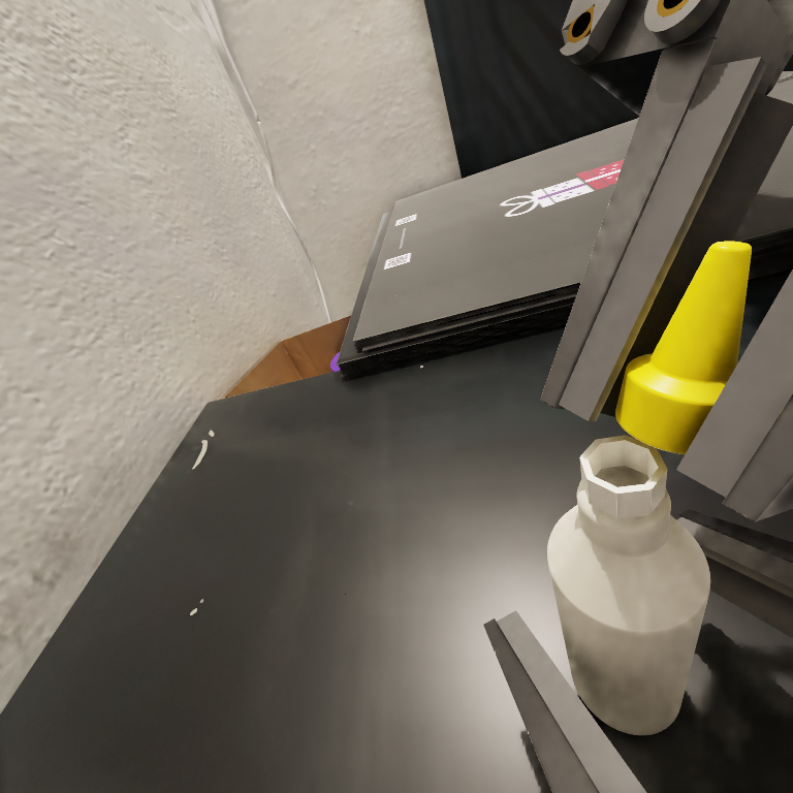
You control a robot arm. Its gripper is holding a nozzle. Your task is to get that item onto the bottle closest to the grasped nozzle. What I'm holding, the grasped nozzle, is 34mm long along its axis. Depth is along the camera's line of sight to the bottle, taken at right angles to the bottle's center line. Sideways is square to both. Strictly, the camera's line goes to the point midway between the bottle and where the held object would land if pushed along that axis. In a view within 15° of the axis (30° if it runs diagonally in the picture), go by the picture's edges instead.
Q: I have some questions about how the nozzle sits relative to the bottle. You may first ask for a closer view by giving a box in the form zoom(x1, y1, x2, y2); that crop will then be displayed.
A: zoom(343, 230, 793, 680)
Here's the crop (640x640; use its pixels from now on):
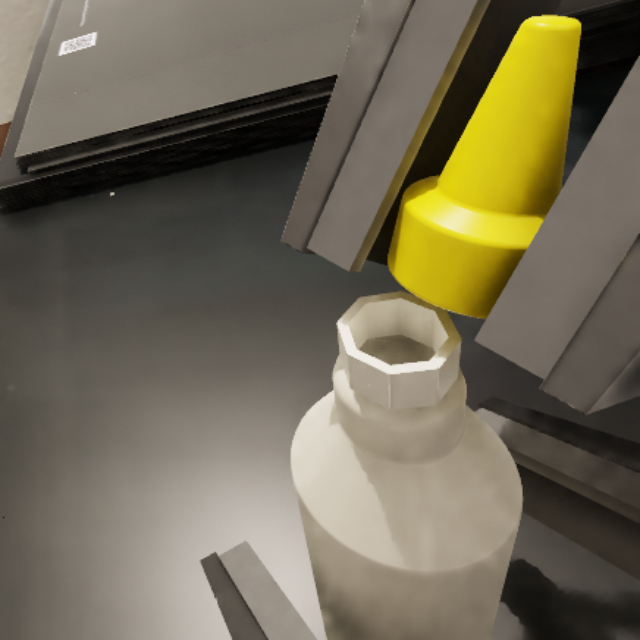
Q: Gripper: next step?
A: Swing the nozzle's tail end 10.0° to the left and 12.9° nearer to the camera, pivoting on its bottom. Shift the nozzle 8 mm to the left and 7 mm nearer to the camera. Then push it straight on.
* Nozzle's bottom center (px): (466,277)
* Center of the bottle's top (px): (395,330)
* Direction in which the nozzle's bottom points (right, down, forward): [0.06, 0.86, 0.50]
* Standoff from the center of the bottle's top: 5 mm
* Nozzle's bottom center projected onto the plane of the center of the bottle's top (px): (464,300)
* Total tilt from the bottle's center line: 16.3°
